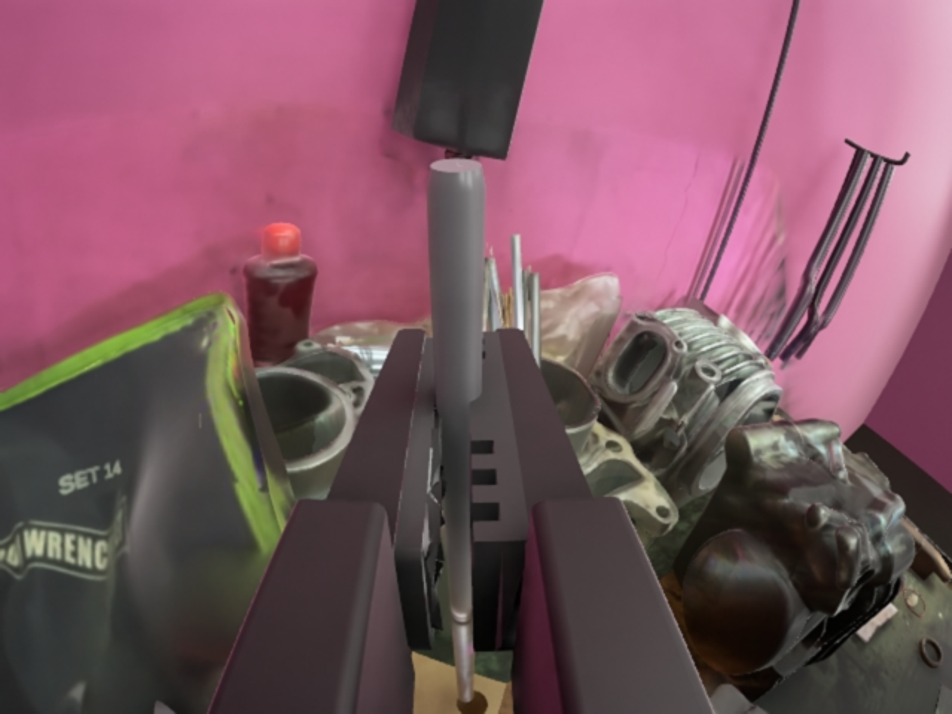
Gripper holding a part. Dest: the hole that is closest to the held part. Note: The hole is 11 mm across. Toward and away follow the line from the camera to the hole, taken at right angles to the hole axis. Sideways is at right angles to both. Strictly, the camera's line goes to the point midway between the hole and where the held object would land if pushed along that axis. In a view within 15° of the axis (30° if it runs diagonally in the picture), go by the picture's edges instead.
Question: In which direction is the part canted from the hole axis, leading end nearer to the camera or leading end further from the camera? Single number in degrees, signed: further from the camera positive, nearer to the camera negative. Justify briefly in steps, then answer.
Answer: Leading end at [465, 696]
50 mm back along its center line: [464, 655]
If it were straight, that would be at [503, 633]
The difference has a component of 35.4 px nearer to the camera
At about 3.36 px/mm, that's 35.4 / 3.36 = 10.5 mm
Its upper end leans asin(10.5 / 50) = 12° that way, so its leading end points further from the camera
Answer: 12
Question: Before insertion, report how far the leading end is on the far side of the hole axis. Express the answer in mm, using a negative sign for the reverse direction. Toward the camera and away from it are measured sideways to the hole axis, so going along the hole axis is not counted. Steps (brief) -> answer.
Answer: Leading end at [465, 696], hole at [472, 703]
Gap along the axis ≈ 7.9 mm
Pushed straight in, it lands at [461, 703]
Its miss has a component of 4.9 px nearer to the camera
Scale that way ≈ 2.52 px/mm
Offset = 4.9 / 2.52 = 1.9 mm
Answer: -1.9
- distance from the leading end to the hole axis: 3.8 mm
